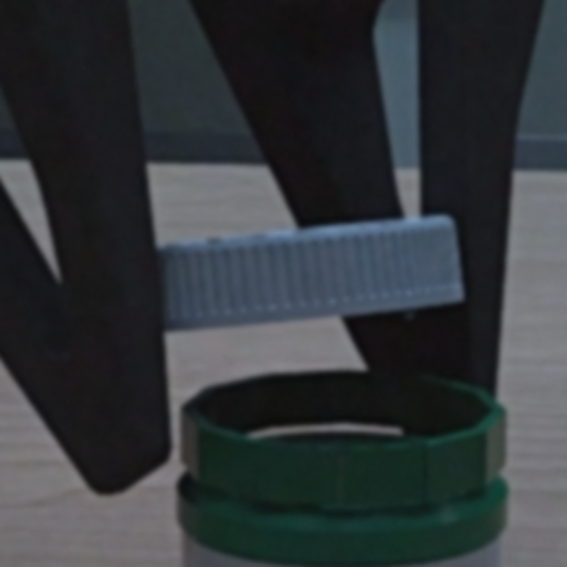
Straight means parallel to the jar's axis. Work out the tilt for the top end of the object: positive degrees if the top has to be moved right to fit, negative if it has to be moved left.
+6°

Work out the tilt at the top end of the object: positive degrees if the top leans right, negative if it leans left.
-6°

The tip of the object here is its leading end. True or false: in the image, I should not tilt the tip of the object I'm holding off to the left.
False

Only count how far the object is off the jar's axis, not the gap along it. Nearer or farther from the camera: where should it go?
nearer

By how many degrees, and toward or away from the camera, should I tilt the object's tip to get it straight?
12 degrees, away from the camera.

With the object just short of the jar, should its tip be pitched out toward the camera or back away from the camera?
Back away from the camera

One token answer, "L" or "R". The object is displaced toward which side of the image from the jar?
L

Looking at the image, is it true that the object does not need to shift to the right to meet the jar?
No
